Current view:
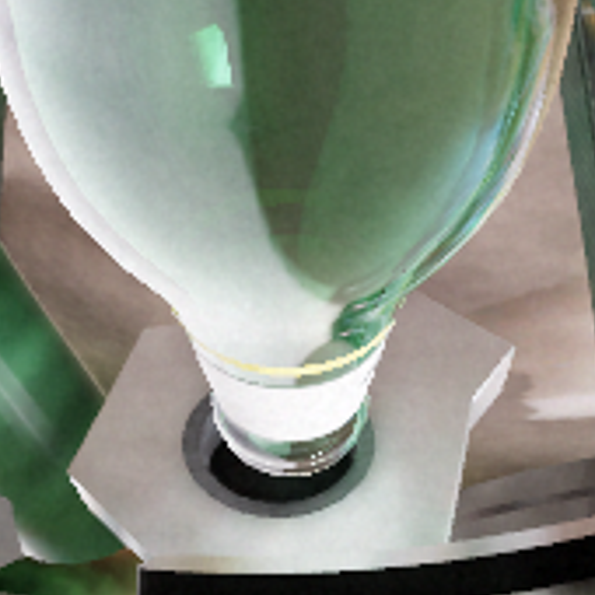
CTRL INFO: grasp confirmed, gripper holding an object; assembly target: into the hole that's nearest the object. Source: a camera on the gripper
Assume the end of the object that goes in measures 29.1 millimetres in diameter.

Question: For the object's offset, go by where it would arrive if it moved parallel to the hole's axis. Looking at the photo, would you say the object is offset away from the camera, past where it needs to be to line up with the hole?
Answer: Yes
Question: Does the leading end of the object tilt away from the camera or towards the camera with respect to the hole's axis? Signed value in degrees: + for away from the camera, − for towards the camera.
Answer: 0
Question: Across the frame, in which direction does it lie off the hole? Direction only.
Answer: right
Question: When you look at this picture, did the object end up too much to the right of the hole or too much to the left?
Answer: right
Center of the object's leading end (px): (291, 426)
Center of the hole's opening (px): (278, 441)
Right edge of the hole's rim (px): (356, 437)
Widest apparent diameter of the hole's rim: 157 px
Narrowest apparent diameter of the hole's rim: 119 px
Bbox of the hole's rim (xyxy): [200, 383, 357, 503]
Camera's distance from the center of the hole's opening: 20.9 cm
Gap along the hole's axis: 0.7 mm
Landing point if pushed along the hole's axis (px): (291, 427)
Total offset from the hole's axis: 4.5 mm
